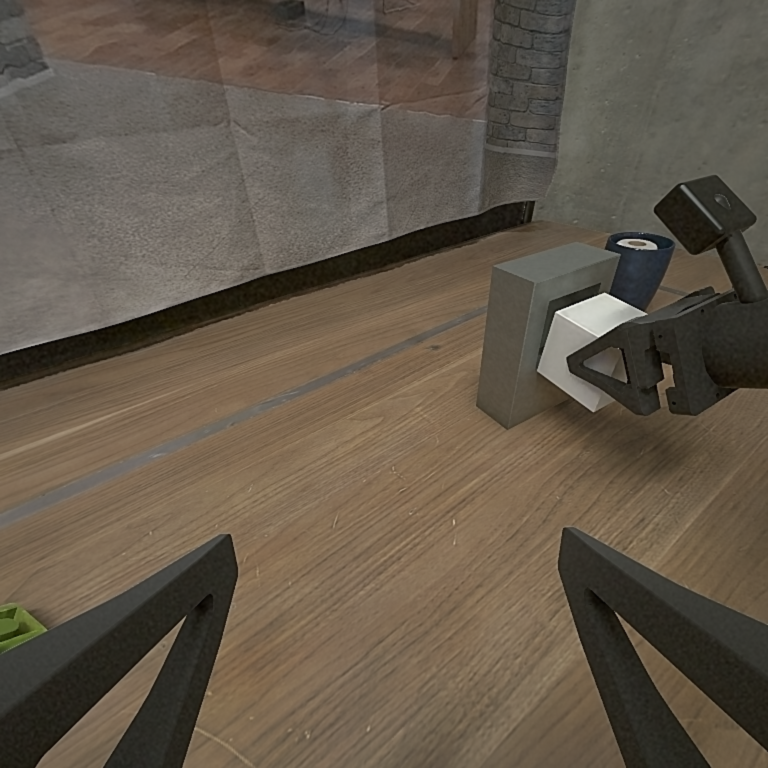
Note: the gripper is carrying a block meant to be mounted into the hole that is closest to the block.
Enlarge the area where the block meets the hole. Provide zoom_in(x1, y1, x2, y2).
zoom_in(510, 260, 660, 410)
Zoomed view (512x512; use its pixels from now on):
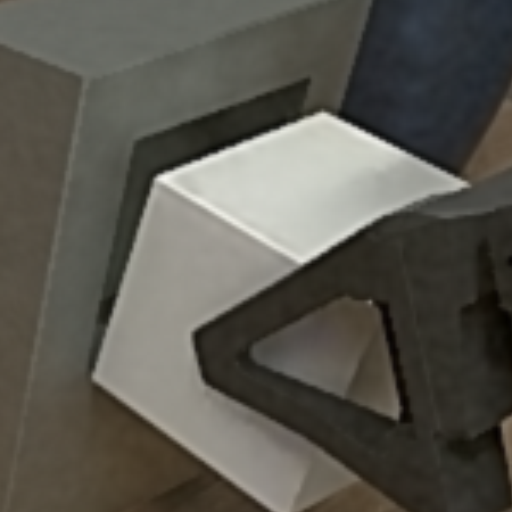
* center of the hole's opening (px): (196, 228)
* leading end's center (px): (204, 248)
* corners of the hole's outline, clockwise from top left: (134, 140), (311, 76), (247, 302), (84, 376)
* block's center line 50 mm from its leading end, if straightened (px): (373, 328)
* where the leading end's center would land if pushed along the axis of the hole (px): (188, 241)

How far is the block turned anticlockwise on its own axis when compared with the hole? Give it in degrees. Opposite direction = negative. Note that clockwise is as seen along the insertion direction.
+1

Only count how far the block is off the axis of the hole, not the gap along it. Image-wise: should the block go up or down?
Up

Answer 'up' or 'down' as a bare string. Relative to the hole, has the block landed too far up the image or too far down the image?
down

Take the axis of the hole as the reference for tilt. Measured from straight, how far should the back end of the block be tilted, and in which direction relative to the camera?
2°, toward the camera

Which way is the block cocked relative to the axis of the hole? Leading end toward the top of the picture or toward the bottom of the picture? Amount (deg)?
up, 6°
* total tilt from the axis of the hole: 6°
